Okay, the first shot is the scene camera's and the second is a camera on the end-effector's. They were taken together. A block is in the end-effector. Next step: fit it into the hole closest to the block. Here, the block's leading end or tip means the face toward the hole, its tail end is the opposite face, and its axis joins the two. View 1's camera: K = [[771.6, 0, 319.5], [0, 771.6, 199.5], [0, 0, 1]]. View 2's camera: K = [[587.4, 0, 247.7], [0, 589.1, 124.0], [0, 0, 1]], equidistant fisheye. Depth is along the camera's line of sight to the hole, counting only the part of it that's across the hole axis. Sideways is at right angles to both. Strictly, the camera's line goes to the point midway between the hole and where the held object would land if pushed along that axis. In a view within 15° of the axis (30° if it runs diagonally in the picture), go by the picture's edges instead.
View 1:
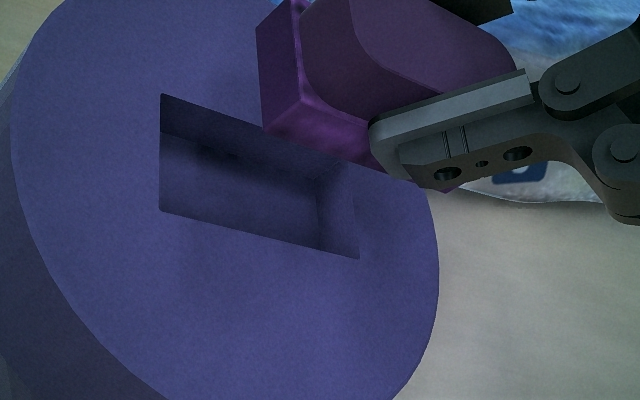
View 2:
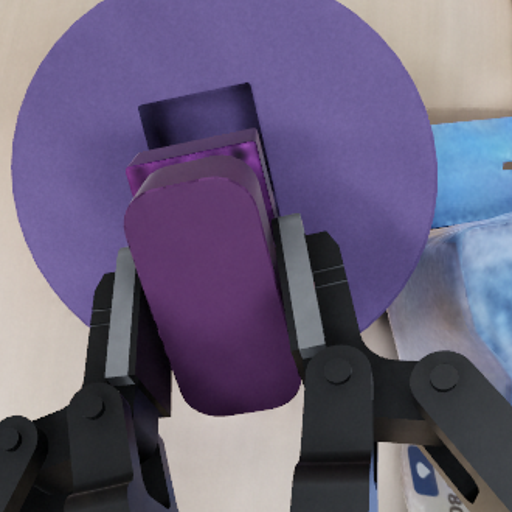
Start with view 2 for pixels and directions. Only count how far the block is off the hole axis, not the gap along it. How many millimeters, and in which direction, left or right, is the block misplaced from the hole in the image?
5.8 mm, right
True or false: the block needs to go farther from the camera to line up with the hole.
False
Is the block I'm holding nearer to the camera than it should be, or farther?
It's farther than it should be.
